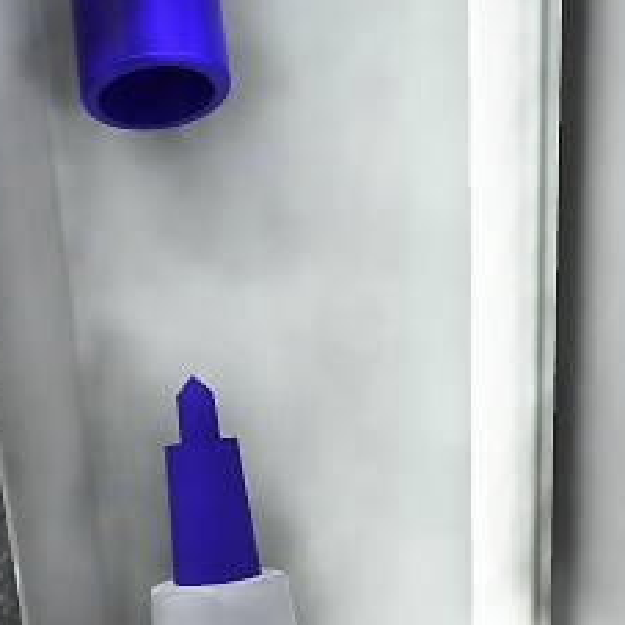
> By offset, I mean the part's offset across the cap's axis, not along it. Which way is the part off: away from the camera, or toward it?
toward
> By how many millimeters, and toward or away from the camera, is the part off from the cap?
2 mm toward the camera.
